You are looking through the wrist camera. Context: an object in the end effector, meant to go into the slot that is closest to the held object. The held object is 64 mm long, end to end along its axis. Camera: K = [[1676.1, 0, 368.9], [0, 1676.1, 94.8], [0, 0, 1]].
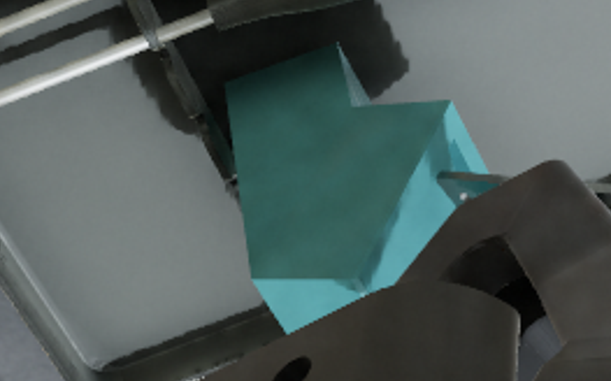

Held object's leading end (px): (450, 193)
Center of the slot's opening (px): (462, 170)
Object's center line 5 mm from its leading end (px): (473, 196)
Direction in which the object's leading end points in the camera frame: [-0.52, -0.01, 0.85]
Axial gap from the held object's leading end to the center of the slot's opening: 1.4 mm
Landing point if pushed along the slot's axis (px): (440, 194)
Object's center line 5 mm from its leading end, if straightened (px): (485, 192)

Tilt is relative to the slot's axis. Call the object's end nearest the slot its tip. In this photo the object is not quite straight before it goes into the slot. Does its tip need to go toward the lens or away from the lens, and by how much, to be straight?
Toward the lens, 24°

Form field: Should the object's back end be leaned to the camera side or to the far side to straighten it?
The back end should be leaned 24° to the far side.

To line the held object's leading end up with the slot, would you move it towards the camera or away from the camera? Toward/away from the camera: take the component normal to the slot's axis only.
Away

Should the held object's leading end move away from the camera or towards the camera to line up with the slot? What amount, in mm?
Away, 5.5 mm
